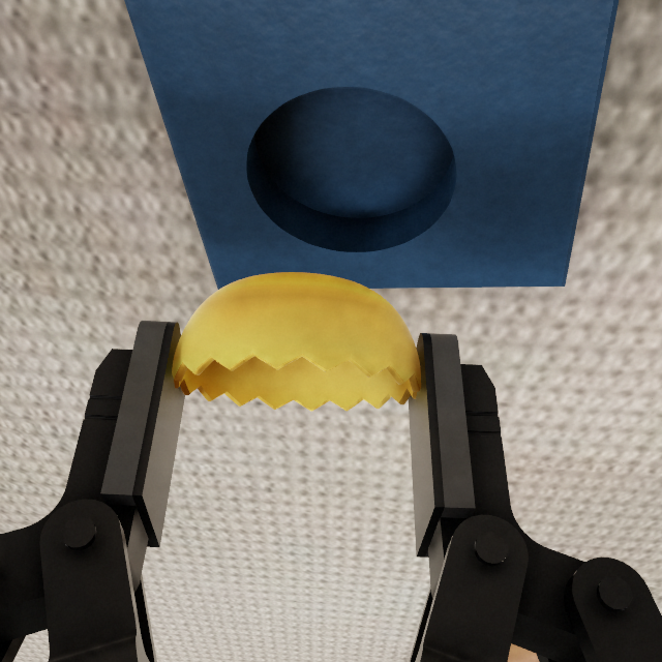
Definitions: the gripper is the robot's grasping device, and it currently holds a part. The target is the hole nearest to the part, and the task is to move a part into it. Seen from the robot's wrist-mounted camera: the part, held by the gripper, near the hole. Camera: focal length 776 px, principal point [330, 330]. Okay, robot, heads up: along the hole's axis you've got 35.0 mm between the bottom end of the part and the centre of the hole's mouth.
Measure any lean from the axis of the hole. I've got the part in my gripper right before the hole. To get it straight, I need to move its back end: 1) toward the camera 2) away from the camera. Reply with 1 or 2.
1

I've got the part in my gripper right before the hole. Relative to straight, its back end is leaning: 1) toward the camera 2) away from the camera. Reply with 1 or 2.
2

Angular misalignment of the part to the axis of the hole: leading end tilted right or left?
left

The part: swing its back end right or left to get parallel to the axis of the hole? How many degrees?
4.6° left

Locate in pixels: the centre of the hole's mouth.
[350, 178]

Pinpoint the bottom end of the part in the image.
[301, 289]

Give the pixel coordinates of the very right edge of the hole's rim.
[454, 191]

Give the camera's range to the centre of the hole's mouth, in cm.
18.0 cm

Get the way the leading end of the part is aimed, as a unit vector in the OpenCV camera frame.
[0.03, -0.97, 0.24]

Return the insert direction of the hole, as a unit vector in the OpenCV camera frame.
[0.08, -0.78, 0.62]

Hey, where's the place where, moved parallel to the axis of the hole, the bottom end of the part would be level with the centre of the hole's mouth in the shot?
[317, 175]

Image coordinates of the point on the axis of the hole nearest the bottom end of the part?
[339, 292]

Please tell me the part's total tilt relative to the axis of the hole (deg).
24.8
